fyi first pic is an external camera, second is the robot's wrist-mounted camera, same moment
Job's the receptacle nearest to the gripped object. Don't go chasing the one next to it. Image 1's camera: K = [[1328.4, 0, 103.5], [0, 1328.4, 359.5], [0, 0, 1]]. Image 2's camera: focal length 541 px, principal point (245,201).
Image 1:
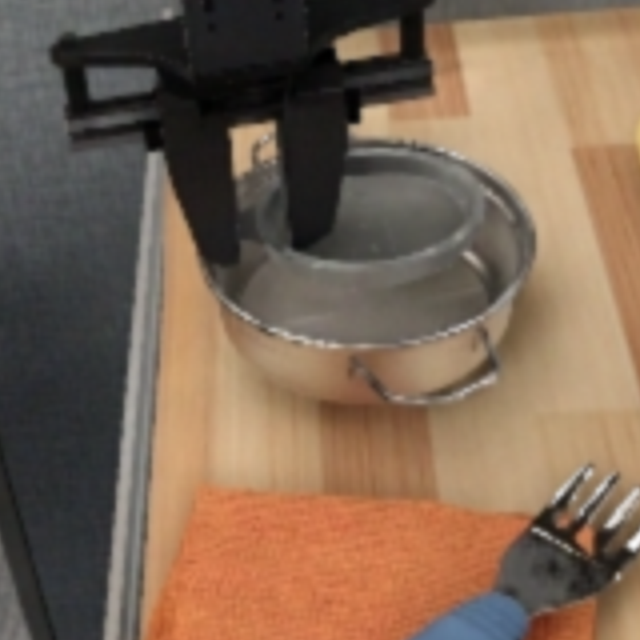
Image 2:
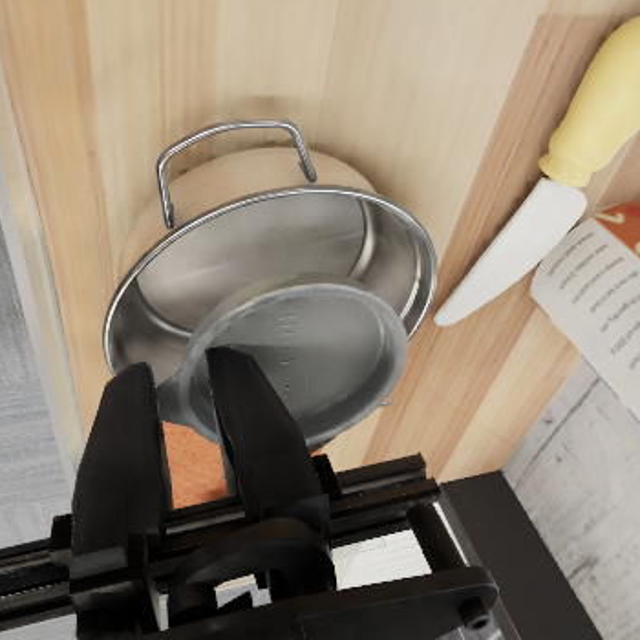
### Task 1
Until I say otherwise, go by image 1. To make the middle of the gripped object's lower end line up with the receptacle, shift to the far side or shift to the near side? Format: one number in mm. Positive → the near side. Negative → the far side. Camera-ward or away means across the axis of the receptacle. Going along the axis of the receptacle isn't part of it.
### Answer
-5.2
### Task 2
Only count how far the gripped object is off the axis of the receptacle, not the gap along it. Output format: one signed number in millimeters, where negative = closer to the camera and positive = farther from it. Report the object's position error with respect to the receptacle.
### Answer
-5.2
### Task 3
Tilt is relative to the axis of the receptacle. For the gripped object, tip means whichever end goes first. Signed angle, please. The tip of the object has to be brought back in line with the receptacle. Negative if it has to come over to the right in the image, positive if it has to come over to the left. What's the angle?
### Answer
2.6°
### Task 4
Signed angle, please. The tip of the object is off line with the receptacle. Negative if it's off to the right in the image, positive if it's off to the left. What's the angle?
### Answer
-2.6°
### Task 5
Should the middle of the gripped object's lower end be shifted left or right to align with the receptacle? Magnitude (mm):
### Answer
1.9 mm left
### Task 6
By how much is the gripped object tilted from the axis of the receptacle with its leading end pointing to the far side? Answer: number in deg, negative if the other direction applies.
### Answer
-5.8
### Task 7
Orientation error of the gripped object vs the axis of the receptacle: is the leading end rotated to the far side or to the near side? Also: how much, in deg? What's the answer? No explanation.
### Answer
5.8 degrees to the near side
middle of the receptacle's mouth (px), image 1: (362,233)
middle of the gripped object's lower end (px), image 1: (369,228)
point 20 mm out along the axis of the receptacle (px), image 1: (362,178)
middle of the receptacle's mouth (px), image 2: (279,327)
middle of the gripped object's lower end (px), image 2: (288,355)
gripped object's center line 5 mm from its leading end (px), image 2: (293,369)
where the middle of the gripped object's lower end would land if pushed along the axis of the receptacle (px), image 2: (282,338)
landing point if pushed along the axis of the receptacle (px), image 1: (369,244)
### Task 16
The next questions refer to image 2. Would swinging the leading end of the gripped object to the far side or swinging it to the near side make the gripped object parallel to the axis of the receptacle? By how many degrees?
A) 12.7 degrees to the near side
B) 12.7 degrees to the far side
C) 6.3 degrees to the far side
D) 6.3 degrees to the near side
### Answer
D
